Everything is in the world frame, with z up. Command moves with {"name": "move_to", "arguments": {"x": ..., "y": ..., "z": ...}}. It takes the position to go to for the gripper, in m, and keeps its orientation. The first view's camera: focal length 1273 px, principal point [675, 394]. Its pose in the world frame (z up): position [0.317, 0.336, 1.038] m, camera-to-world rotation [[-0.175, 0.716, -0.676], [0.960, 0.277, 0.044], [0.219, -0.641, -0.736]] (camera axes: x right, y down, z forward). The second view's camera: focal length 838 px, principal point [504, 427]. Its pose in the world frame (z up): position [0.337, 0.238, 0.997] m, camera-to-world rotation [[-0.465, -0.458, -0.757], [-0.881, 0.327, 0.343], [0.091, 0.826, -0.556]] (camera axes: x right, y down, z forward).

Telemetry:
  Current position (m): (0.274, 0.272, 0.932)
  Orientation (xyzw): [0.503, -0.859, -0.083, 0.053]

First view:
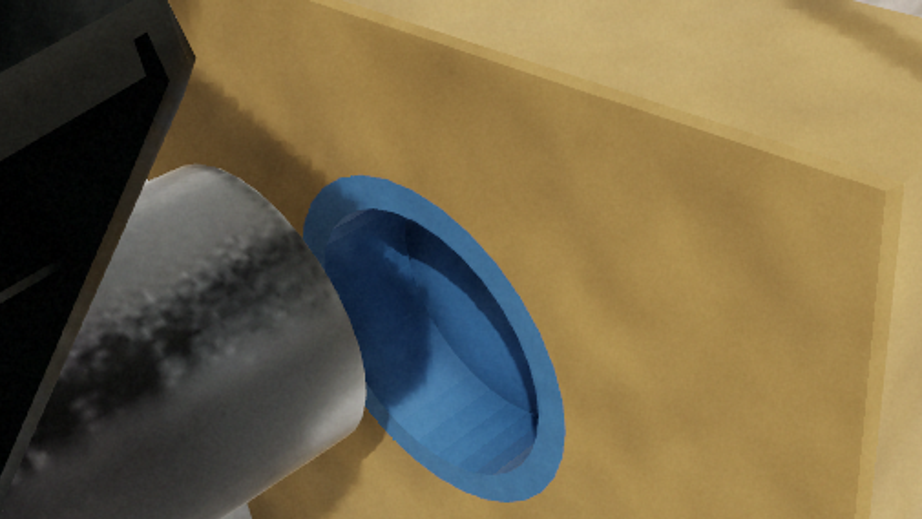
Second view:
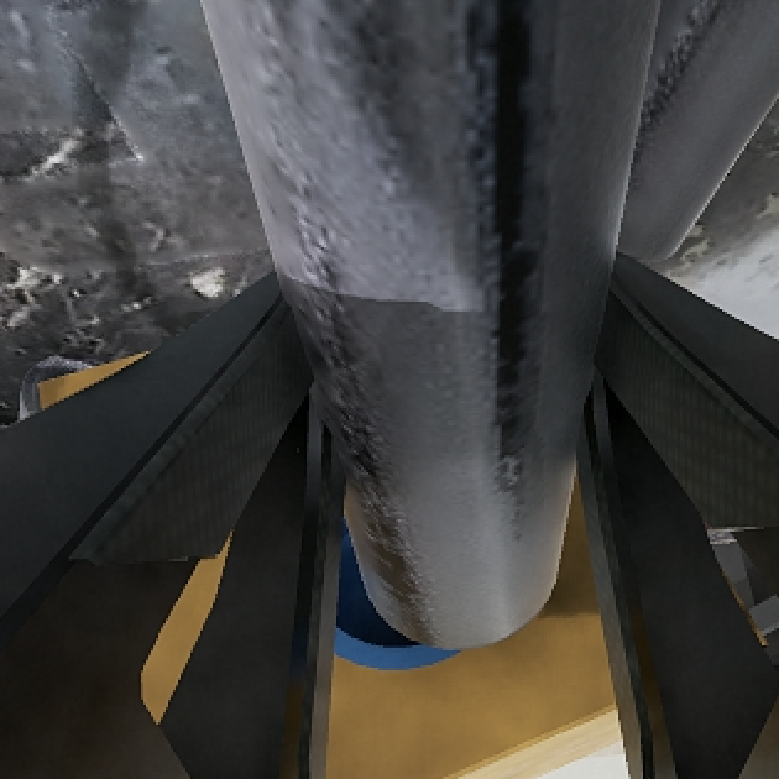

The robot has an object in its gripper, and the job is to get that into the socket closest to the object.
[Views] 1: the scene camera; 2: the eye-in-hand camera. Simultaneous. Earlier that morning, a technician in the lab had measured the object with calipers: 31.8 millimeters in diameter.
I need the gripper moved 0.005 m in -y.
{"name": "move_to", "arguments": {"x": 0.274, "y": 0.267, "z": 0.932}}
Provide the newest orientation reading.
[0.503, -0.859, -0.083, 0.053]
